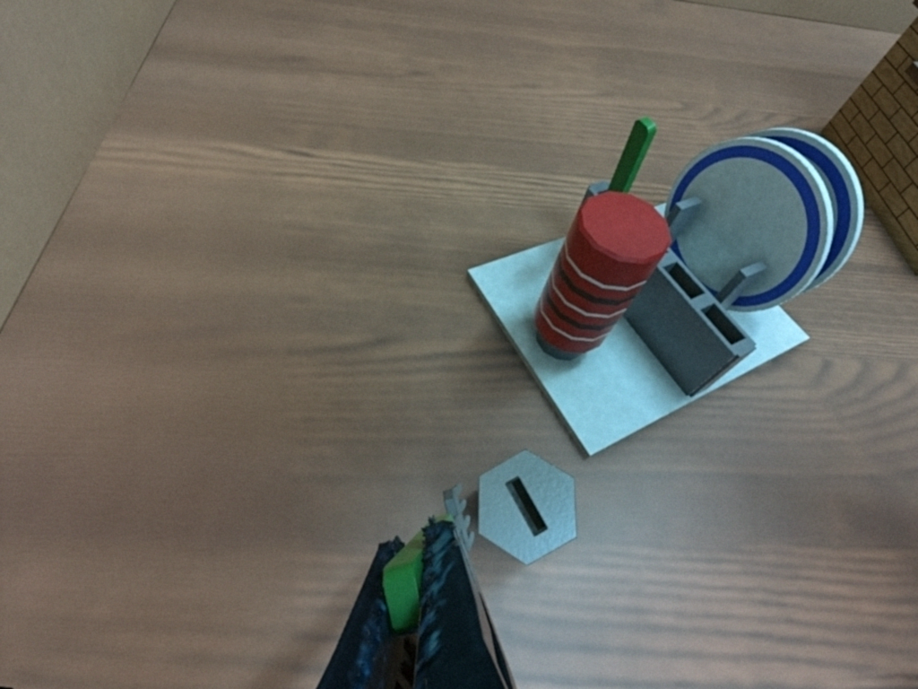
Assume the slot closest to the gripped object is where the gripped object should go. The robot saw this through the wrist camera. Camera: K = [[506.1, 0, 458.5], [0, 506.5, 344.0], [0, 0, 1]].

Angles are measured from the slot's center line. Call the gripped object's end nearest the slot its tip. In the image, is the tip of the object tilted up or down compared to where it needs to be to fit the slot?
up
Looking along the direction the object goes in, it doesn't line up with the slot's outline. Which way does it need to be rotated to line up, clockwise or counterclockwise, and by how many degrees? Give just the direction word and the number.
counterclockwise 15.1
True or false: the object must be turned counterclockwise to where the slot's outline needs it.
True
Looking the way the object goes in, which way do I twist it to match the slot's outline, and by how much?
Counterclockwise, 15.1°
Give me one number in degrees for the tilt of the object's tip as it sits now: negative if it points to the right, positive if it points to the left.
+6.0°
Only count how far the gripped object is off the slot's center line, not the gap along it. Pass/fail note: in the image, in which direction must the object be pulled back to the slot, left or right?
Right
